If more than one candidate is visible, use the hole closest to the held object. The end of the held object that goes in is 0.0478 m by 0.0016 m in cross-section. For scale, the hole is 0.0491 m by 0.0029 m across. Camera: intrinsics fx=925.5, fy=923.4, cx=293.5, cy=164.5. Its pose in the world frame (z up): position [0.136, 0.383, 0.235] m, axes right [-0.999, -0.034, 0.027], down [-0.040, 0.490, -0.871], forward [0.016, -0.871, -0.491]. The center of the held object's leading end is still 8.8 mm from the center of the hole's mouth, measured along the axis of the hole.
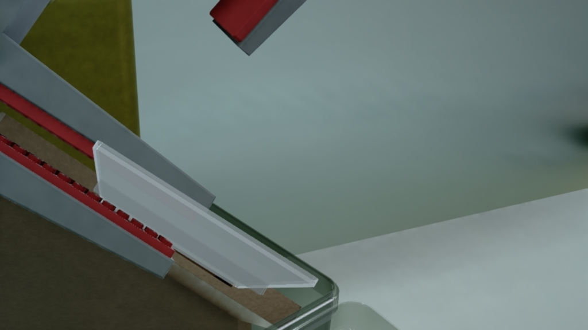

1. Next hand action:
Tilt the held object's rear end 3 degrees toward the bottom of the picture and 13 degrees away from the viewer, pivoting on its leading end. Shift the held object 2 mm away from the viewer. Then slide it straight in.
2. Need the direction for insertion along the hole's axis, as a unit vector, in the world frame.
[0.41, -0.76, -0.51]
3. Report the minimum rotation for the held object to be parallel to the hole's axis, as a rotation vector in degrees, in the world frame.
[-4, -8, 10]
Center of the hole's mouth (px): [170, 242]
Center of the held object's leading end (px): [171, 243]
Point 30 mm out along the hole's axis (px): [200, 245]
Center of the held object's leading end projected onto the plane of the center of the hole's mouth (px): [163, 243]
